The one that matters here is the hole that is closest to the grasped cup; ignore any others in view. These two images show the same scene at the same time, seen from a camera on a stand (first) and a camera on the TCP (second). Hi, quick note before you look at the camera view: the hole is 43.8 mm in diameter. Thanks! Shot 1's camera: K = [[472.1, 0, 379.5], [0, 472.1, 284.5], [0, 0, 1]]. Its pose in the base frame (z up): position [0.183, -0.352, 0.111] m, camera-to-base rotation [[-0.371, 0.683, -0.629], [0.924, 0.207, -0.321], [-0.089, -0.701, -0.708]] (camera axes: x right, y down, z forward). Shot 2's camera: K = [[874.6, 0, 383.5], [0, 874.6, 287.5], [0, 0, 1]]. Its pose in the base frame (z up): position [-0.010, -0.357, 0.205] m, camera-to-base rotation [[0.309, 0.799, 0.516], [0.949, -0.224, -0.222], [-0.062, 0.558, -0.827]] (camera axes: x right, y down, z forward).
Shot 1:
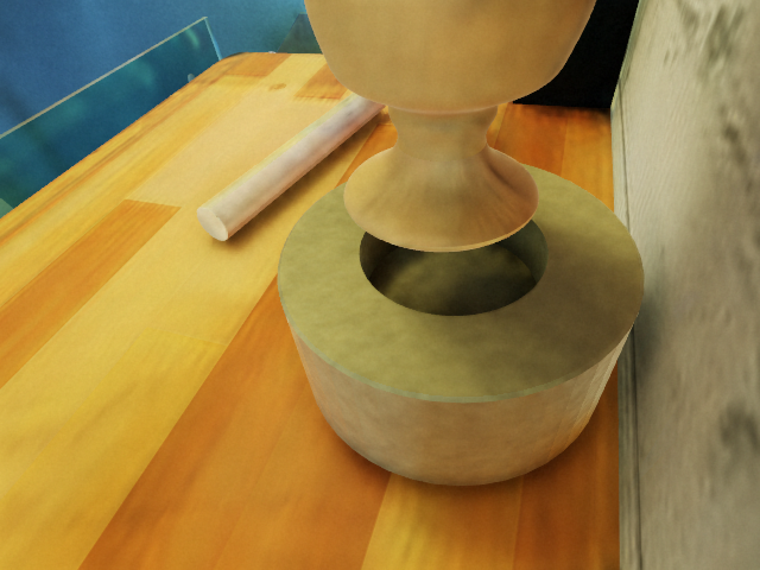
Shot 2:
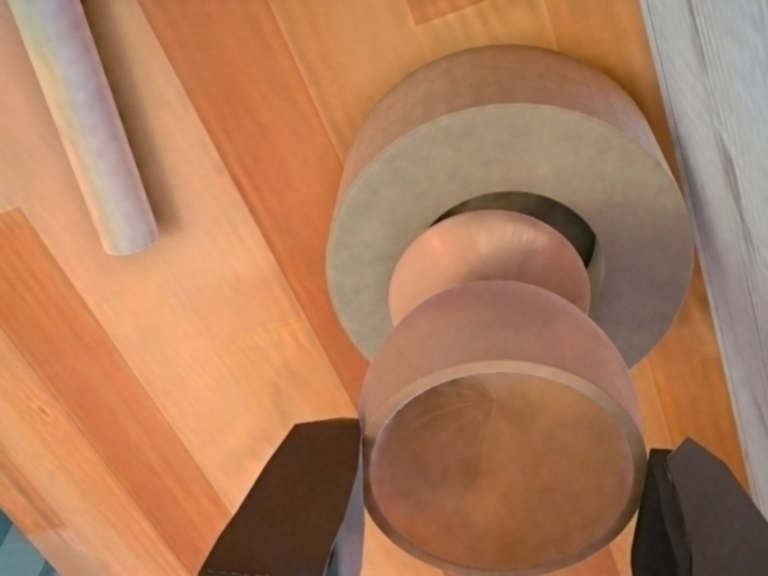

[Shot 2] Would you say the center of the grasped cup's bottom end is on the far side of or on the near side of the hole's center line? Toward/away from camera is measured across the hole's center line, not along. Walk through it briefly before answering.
Shot 2: leading end at (488, 296), hole at (506, 276)
Shot 1: leading end at (439, 198), hole at (451, 245)
Let g be the gap along the axis, d the offset away from shot 2's camera, and s the offset to the right in shot 2
s ≈ -4.4 mm
In shot 2 it looks 3.8 mm out along the axis: 0.55 g + 0.83 d + 0.02 s = 3.8
In shot 1 it looks 10.8 mm out along the axis: 0.76 g - 0.59 d - 0.28 s = 10.8
Solving: g = 10.7 mm, d = -2.4 mm
So: Near side

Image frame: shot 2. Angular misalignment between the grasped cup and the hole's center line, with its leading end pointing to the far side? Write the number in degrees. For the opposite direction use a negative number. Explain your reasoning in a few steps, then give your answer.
If it were straight, the grasped cup would be seen about 35° from end-on
It's seen about 31° from end-on
Its rear end leans 35 - 31 = 4° to the near side, so its leading end points to the far side
So: 4

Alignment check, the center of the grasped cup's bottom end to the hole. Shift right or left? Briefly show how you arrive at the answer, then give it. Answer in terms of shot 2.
Leading end at (488, 296), hole at (506, 276)
Gap along the axis ≈ 10.7 mm
Pushed straight in, it lands at (486, 269)
Its miss has a component of 19.6 px left
Scale that way ≈ 4.43 px/mm
Offset = 19.6 / 4.43 = 4.4 mm
So: Right

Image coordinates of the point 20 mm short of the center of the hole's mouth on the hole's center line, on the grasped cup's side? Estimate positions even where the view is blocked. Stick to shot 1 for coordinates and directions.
(452, 172)

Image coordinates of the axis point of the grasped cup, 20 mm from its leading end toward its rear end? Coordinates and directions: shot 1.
(442, 111)

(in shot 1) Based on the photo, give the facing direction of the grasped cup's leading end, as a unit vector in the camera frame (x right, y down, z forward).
[0.05, 0.74, 0.67]

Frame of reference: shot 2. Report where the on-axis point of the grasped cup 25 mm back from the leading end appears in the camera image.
(492, 362)

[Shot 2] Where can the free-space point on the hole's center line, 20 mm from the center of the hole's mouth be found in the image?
(511, 328)

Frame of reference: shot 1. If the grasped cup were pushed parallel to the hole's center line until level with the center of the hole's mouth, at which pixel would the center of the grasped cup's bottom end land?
(439, 234)

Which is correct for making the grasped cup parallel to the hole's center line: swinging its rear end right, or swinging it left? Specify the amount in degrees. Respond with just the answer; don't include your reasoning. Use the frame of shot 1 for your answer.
2 degrees left

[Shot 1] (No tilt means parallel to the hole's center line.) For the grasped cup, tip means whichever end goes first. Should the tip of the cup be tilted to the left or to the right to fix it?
The tip should be tilted to the right.
